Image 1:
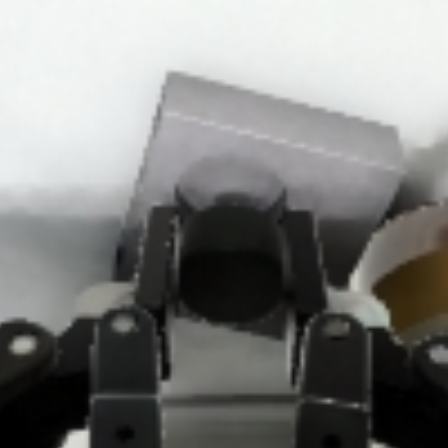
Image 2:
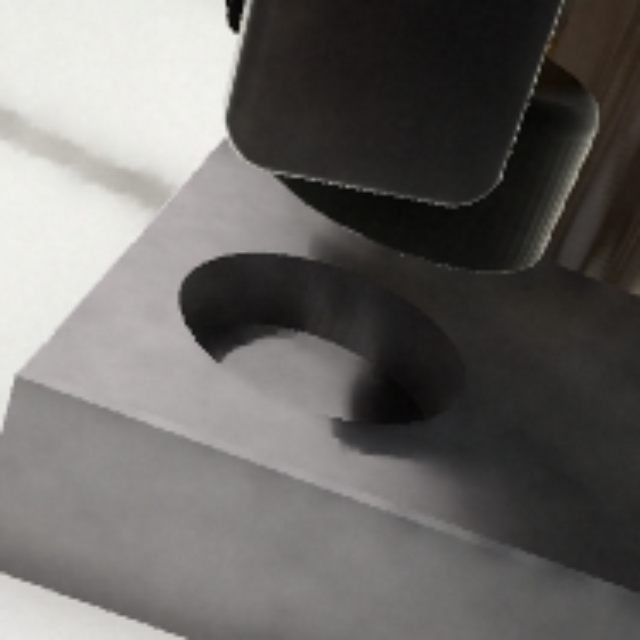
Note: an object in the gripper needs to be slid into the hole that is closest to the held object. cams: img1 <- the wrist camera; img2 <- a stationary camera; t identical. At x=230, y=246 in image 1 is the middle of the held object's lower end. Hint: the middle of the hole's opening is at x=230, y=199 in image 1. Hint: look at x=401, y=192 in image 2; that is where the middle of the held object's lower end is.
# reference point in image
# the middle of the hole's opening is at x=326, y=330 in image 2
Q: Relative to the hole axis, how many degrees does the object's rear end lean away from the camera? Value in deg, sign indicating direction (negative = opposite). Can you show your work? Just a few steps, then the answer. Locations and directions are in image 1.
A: Leading end at x=230, y=246
10 mm back along its center line: x=230, y=274
If it were straight, that would be at x=229, y=273
The difference has a component of 1.0 px further from the camera
At about 2.97 px/mm, that's 1.0 / 2.97 = 0.3 mm
Its rear end leans asin(0.3 / 10) = 2° that way, so its leading end points nearer to the camera
Answer: +2
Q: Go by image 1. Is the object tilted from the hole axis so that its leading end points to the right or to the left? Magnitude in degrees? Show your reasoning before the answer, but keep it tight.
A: Leading end at x=230, y=246
10 mm back along its center line: x=230, y=274
If it were straight, that would be at x=229, y=273
The difference has a component of 0.3 px to the right
At about 4.11 px/mm, that's 0.3 / 4.11 = 0.1 mm
Its rear end leans asin(0.1 / 10) = 1° that way, so its leading end points to the left
Answer: left, 1°
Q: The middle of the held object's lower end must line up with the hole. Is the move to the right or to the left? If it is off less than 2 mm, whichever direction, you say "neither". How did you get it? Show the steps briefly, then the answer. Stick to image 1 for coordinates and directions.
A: Leading end at x=230, y=246, hole at x=230, y=199
Gap along the axis ≈ 16.2 mm
Pushed straight in, it lands at x=231, y=205
Its miss has a component of 1.5 px to the right
Scale that way ≈ 3.74 px/mm
Offset = 1.5 / 3.74 = 0.4 mm
Answer: neither
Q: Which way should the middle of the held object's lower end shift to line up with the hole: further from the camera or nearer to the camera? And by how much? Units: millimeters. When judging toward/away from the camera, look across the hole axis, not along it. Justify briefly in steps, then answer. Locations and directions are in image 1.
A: Image 1: leading end at x=230, y=246, hole at x=230, y=199
Image 2: leading end at x=401, y=192, hole at x=326, y=330
Let g be the gap along the axis, d the offset away from image 1's camera, and s the offset to the right in image 1
s ≈ 0.4 mm
In image 1 it looks 11.9 mm out along the axis: 0.63 g + 0.78 d = 11.9
In image 2 it looks 2.0 mm across the axis (right is positive): 0.96 d - 0.27 s = 2.0
Solving: g = 16.2 mm, d = 2.2 mm
Answer: nearer, 2.2 mm
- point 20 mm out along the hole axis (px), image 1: x=228, y=249
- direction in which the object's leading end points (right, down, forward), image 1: [0.06, -0.64, 0.77]
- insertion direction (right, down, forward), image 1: [0.06, -0.61, 0.79]
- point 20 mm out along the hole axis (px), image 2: x=394, y=152
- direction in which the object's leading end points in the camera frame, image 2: [-0.38, 0.84, 0.40]
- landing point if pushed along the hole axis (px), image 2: x=346, y=333
